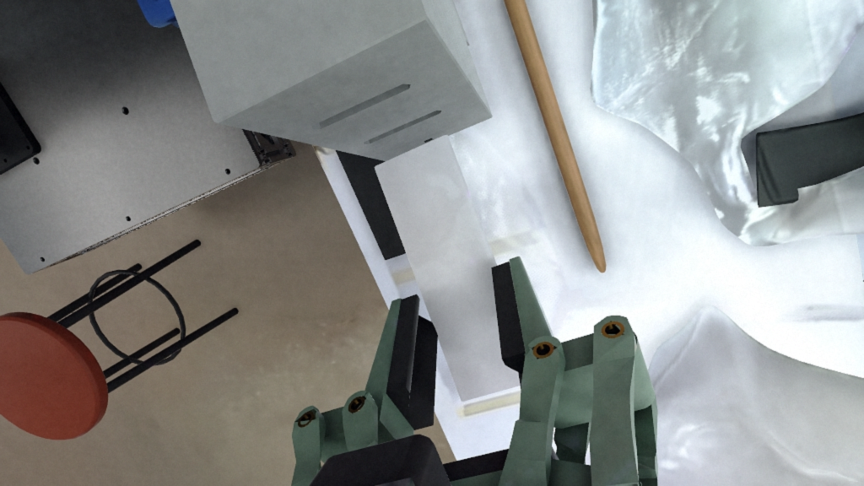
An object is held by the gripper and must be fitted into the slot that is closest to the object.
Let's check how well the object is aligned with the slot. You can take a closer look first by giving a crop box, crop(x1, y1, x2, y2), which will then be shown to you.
crop(150, 0, 610, 460)
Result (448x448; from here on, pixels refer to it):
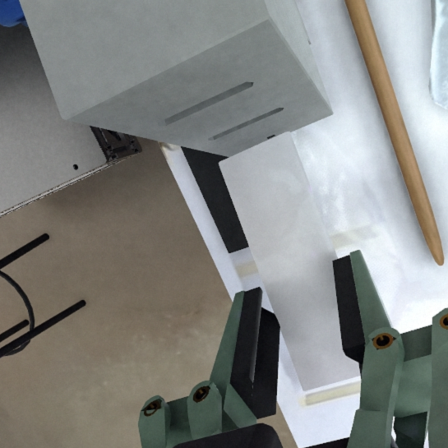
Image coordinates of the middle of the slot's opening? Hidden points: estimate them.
(245, 124)
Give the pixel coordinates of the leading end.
(253, 147)
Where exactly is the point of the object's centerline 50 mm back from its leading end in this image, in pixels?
(292, 252)
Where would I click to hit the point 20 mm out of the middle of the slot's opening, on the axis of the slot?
(259, 166)
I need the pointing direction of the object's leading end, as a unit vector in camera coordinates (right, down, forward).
[-0.35, -0.94, 0.04]
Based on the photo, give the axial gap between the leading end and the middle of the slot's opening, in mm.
11.1 mm
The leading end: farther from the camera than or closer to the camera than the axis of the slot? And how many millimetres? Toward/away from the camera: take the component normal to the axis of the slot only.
closer, 0.8 mm
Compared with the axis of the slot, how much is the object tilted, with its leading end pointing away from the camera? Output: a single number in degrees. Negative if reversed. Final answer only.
3
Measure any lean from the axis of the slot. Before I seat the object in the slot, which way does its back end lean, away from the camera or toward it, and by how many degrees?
Toward the camera, by 3 degrees.
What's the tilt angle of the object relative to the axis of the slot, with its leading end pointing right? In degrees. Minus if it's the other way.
-1
